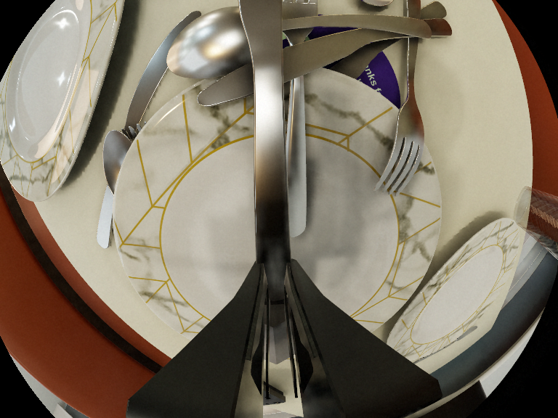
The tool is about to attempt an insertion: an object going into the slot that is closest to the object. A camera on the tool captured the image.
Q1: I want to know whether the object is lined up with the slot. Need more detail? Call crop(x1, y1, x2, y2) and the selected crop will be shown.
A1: crop(210, 220, 330, 340)
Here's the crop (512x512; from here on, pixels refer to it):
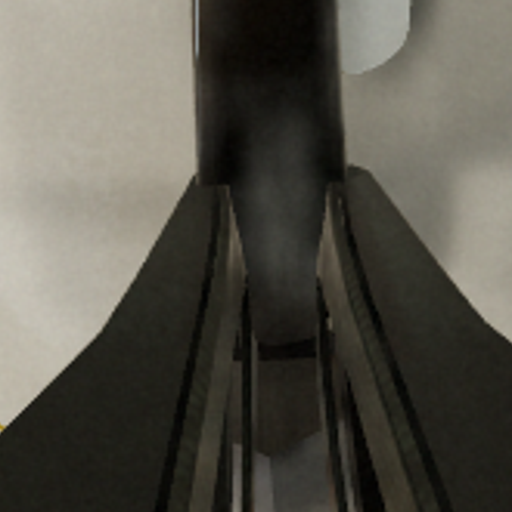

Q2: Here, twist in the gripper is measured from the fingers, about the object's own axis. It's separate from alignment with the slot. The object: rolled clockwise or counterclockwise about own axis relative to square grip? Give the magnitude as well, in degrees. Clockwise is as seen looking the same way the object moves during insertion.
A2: 0.6° clockwise

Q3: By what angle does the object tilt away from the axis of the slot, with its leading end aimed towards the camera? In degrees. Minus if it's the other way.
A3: -2.6

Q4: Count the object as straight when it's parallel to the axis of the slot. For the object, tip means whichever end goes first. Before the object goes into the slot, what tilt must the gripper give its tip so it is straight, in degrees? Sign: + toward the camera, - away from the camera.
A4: +2.6°

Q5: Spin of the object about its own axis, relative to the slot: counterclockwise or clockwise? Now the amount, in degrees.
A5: 0.4° clockwise

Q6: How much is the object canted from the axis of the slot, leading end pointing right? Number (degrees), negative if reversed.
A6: -0.2

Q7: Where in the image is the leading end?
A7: [280, 335]

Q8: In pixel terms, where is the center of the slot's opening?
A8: [264, 347]

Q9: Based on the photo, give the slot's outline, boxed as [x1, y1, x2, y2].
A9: [191, 329, 339, 363]

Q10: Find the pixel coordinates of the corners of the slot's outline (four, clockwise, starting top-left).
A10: [192, 336], [336, 329], [339, 356], [191, 363]

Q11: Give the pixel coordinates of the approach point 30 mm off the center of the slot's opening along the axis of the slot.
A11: [250, 155]

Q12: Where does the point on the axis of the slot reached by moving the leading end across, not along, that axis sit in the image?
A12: [263, 331]

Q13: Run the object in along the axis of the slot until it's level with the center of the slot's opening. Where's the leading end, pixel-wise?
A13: [281, 351]
